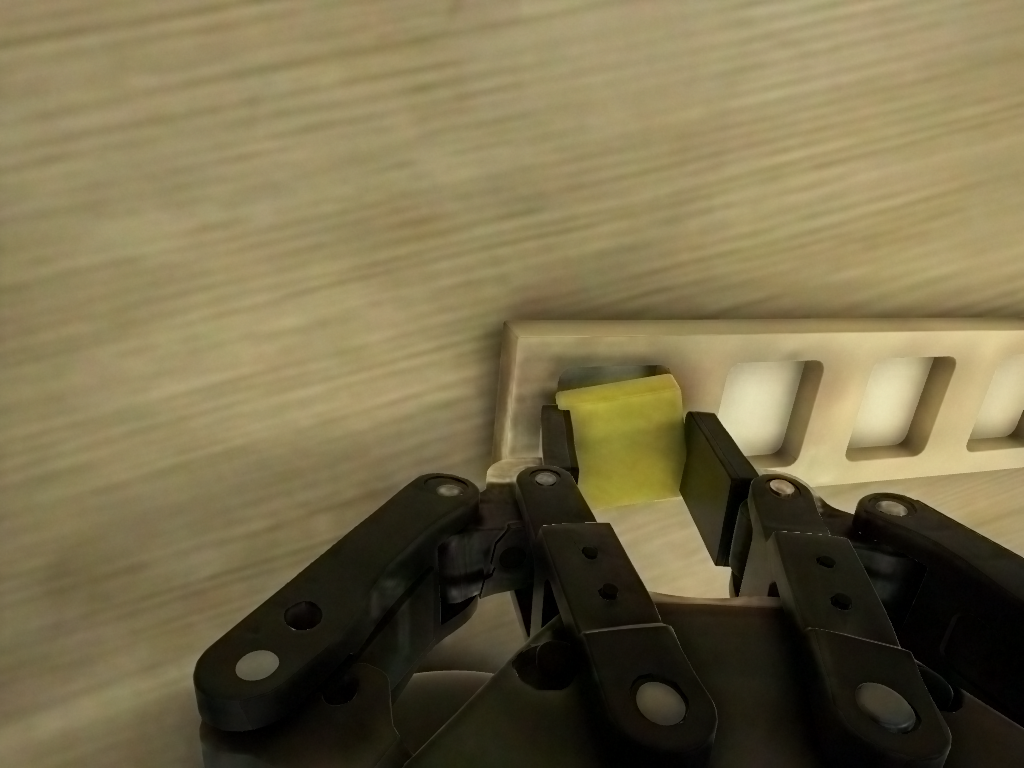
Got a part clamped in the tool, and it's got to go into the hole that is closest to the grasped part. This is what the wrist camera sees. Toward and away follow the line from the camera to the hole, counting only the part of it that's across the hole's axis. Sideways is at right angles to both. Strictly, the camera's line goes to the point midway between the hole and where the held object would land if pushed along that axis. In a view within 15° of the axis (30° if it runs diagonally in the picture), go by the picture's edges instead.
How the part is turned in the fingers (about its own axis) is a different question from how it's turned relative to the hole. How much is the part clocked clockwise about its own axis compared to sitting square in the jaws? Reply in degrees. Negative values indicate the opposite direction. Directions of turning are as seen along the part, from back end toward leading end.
-13
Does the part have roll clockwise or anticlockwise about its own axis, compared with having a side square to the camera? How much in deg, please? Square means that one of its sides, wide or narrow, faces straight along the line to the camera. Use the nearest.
clockwise, 9°
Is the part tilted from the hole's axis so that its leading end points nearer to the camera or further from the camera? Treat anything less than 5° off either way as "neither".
further
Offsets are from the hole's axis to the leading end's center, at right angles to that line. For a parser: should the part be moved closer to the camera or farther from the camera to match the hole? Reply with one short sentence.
It should be moved farther from the camera.
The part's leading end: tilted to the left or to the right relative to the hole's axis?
right
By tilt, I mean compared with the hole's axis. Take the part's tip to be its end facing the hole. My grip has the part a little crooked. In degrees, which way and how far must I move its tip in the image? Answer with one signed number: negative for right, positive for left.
11°
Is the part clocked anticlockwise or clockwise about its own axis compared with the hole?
anticlockwise
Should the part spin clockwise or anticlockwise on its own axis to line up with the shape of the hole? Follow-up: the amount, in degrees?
clockwise, 16°
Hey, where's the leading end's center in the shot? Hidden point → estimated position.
x=619, y=434
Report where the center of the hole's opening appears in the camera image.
x=608, y=426
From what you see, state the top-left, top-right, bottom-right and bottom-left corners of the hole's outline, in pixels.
x=560, y=367, x=674, y=364, x=651, y=478, x=544, y=486
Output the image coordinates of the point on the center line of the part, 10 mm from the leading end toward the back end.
x=625, y=452
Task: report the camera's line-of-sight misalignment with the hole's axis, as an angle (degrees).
37°
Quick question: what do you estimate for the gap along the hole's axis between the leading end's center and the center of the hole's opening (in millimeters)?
7.8 mm
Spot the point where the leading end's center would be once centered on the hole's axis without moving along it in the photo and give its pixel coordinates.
x=620, y=439
